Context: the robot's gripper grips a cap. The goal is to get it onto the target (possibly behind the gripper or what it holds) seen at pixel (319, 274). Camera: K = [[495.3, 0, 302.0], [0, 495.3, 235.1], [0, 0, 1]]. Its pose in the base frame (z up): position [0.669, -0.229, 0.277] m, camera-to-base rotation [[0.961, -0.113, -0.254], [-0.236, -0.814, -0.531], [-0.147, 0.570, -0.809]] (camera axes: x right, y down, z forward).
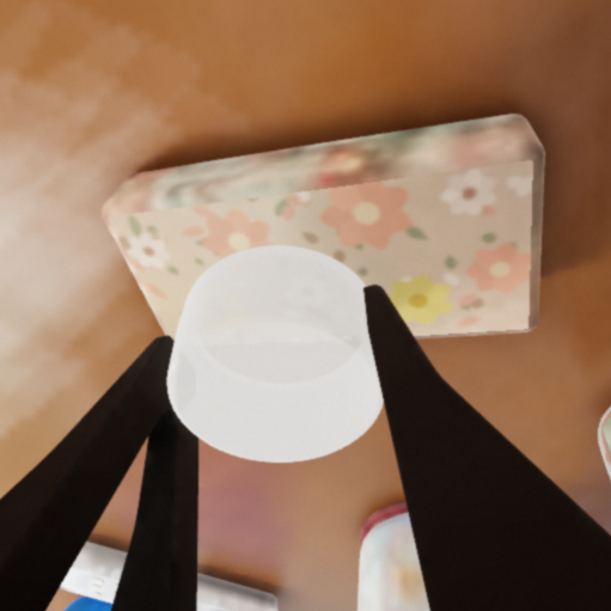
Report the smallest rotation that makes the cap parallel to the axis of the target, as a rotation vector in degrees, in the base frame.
[1, -9, 0]

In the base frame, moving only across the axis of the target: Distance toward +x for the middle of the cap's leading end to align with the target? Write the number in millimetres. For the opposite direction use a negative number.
6

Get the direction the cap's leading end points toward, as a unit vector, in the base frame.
[-0.15, -0.02, -0.99]

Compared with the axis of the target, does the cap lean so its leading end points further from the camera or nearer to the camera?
Further

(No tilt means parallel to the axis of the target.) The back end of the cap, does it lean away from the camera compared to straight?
No

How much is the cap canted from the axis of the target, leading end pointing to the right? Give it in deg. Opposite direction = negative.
-7

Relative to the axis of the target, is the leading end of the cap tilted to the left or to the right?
Left
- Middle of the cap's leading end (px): (281, 324)
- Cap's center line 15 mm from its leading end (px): (277, 375)
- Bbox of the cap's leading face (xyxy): [184, 244, 377, 390]
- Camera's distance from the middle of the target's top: 12.8 cm
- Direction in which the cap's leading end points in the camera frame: [0.01, -0.53, 0.85]
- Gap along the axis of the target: 19 mm
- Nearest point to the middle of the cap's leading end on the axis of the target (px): (309, 328)
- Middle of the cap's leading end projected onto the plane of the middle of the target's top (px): (294, 271)
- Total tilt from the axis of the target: 9°
